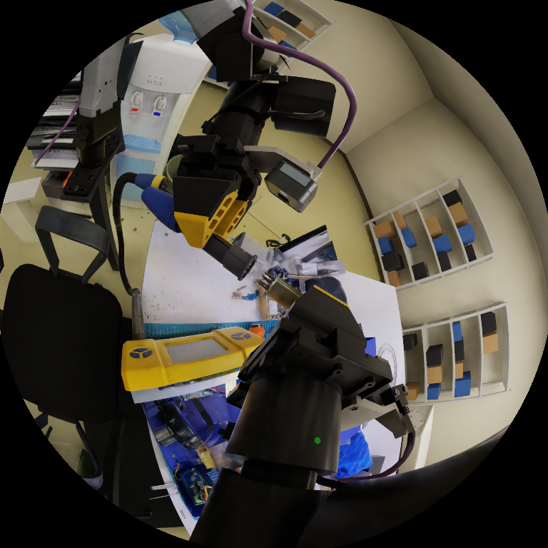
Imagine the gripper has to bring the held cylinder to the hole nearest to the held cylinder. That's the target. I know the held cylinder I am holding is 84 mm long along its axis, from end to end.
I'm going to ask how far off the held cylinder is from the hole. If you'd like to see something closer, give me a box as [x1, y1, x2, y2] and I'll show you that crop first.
[230, 220, 330, 320]
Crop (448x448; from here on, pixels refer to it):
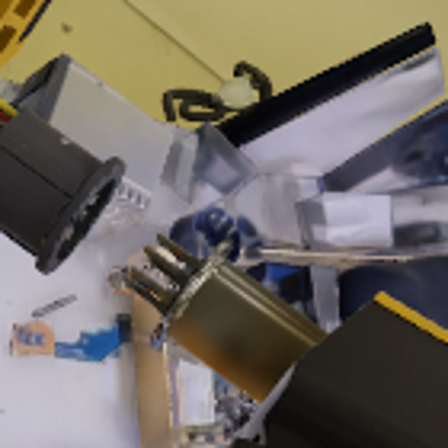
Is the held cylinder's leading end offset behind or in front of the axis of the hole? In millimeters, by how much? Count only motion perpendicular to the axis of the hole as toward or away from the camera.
Can't tell exactly from this view: probably between 10.0 mm in front and 10.0 mm behind. I'd look again from closer, or from another side.
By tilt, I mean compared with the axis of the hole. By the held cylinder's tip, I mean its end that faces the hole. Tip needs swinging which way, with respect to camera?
Toward the camera.
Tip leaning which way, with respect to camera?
Away from the camera.
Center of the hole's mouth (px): [86, 219]
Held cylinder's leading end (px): [143, 257]
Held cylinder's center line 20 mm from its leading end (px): [217, 312]
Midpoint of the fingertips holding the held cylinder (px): [356, 397]
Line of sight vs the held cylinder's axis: 80.1°
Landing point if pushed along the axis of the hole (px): [88, 218]
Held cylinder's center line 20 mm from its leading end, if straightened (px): [218, 311]
